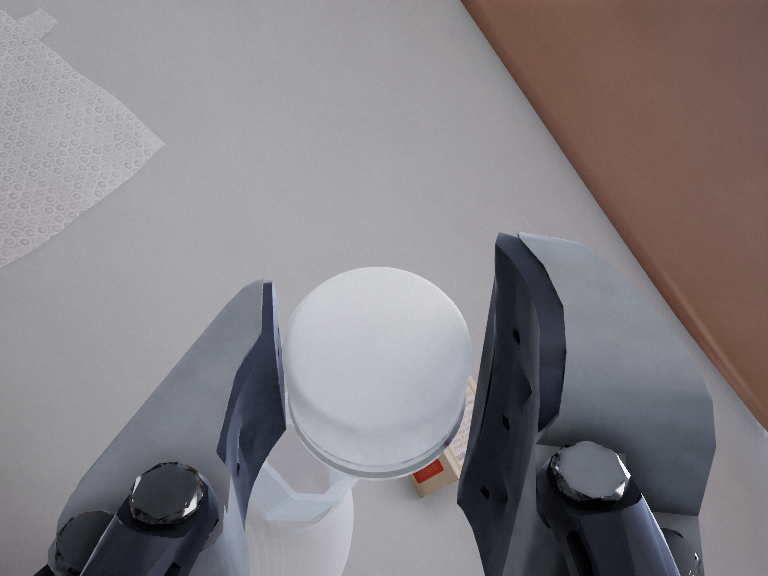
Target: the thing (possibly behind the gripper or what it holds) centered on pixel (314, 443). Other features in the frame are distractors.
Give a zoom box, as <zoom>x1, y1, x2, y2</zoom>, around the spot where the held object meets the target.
<zoom>140, 180, 510, 550</zoom>
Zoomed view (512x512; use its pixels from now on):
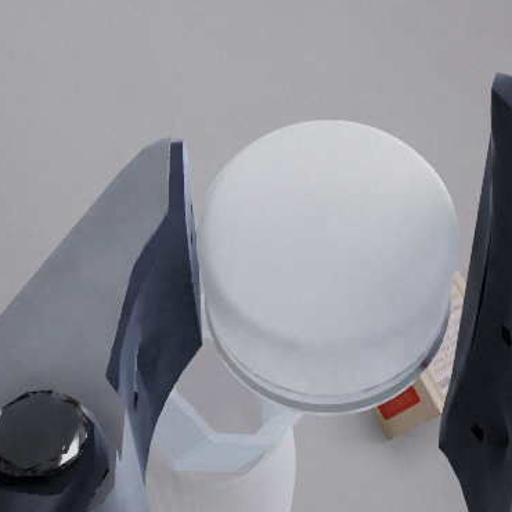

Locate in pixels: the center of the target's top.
[241, 363]

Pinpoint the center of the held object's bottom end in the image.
[328, 295]

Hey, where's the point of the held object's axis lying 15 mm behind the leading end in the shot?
[326, 246]

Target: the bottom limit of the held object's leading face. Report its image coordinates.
[327, 416]

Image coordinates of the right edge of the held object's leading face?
[450, 295]

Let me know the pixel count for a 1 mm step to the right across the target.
6.1

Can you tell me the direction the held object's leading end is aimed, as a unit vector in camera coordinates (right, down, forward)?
[0.00, 0.51, 0.86]

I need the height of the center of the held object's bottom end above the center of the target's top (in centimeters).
3.0 cm

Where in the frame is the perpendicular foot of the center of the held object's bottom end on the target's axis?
[326, 294]

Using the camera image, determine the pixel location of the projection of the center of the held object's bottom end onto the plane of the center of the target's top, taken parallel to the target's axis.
[243, 364]

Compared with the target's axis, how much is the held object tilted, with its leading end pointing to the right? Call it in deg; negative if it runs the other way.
26.1

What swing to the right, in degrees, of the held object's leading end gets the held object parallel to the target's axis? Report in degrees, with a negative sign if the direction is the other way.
-26.1

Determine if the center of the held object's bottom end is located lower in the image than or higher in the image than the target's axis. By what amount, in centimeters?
0.0 cm
